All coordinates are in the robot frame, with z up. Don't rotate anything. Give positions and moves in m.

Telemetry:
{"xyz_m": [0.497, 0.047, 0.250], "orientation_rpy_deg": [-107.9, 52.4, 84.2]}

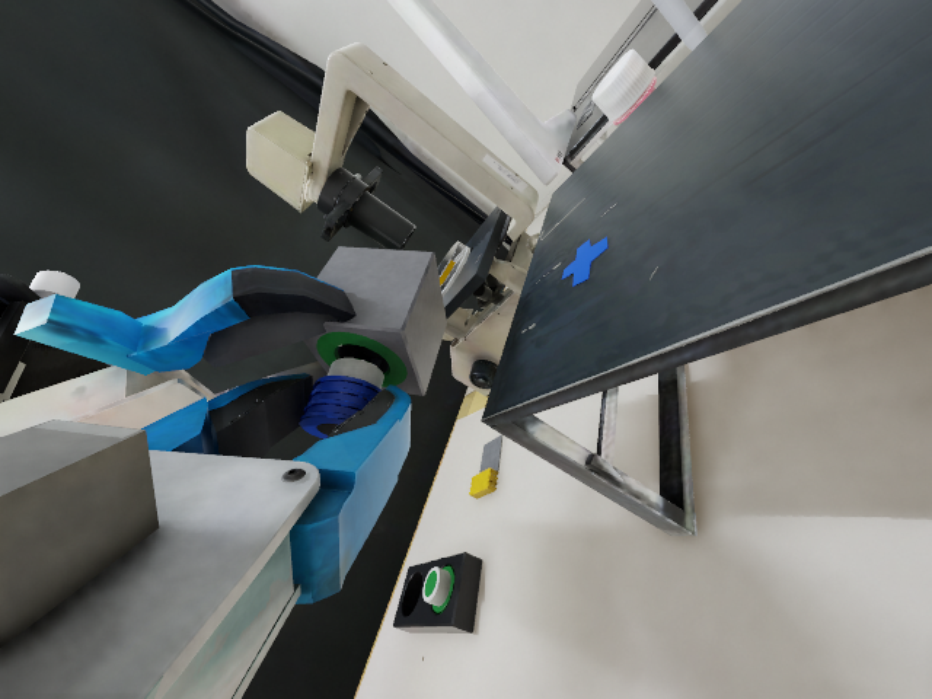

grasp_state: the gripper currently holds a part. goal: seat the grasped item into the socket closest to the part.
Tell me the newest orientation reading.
[-107.9, 52.4, 84.2]
